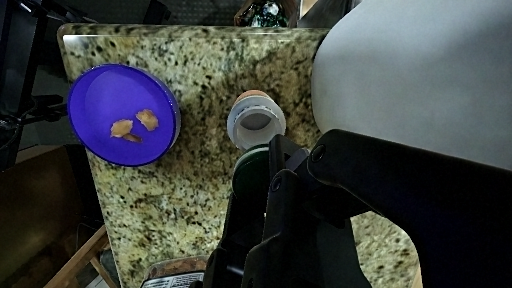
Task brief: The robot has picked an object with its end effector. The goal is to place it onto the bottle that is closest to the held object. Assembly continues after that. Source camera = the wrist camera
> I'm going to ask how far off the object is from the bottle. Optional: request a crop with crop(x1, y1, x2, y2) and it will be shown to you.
crop(170, 100, 340, 270)
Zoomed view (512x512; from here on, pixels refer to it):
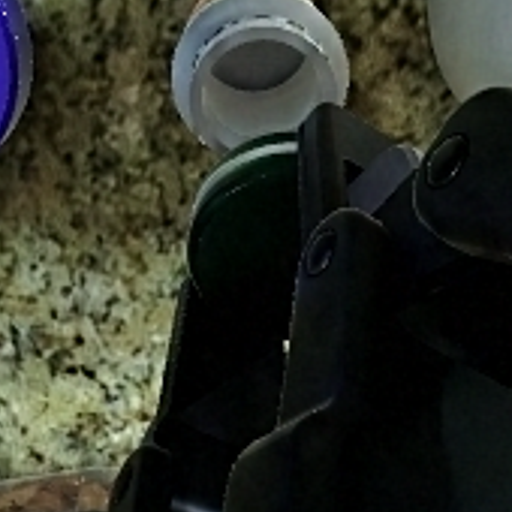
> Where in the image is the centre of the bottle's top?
(263, 100)
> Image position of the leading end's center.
(295, 218)
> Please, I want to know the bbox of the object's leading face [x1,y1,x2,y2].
[194, 130, 396, 293]
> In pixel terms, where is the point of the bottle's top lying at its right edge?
(337, 87)
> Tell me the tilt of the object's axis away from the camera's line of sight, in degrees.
37
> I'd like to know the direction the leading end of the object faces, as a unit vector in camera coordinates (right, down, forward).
[0.04, -0.48, 0.87]
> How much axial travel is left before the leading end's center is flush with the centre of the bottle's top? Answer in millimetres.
Hard to tell from this far: probably 30 to 46 mm. A closer look would settle it.
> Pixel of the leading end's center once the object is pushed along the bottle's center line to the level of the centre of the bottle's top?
(280, 148)
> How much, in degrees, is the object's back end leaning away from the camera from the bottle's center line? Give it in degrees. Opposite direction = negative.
10
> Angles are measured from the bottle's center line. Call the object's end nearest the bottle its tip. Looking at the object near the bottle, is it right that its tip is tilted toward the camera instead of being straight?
Yes
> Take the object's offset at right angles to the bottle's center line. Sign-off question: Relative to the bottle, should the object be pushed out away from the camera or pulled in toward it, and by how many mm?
In toward the camera, 13 mm
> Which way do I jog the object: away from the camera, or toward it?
toward
